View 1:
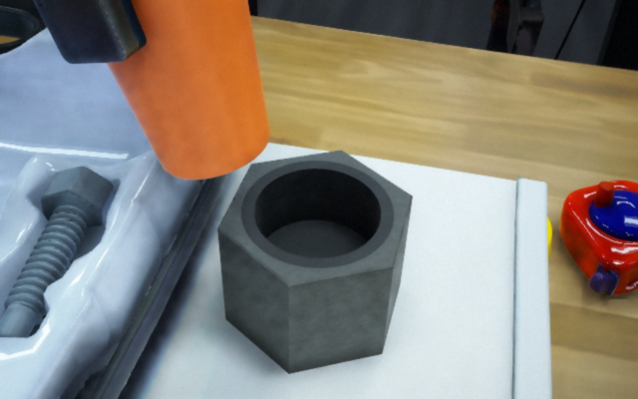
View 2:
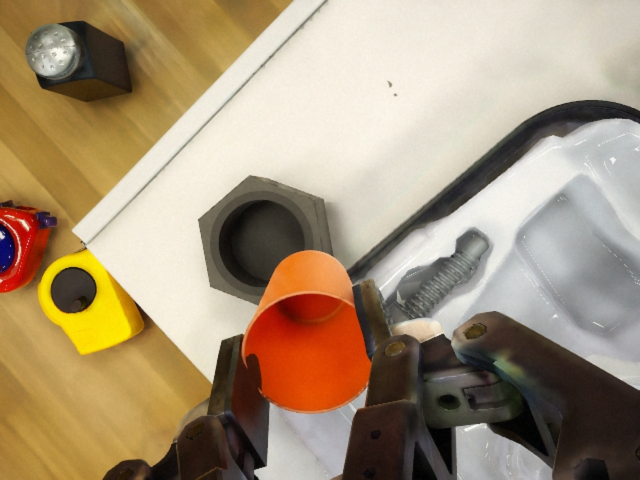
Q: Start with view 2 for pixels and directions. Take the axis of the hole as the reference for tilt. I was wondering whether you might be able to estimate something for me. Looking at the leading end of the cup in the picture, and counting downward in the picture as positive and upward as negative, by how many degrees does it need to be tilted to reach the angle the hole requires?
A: +14°
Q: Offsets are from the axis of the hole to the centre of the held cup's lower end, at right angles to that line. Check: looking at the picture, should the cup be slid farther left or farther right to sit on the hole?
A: Farther left
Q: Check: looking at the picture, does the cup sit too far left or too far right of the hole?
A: Too far right
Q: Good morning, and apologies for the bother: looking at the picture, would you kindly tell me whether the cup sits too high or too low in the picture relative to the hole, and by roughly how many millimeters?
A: Too low, by 14.2 mm
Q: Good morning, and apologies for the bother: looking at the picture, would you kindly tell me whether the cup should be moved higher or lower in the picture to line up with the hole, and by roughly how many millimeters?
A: Higher, by 14.2 mm
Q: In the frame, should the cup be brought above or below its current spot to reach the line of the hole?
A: Above
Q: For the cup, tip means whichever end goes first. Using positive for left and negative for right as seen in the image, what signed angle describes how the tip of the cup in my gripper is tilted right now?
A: 6°
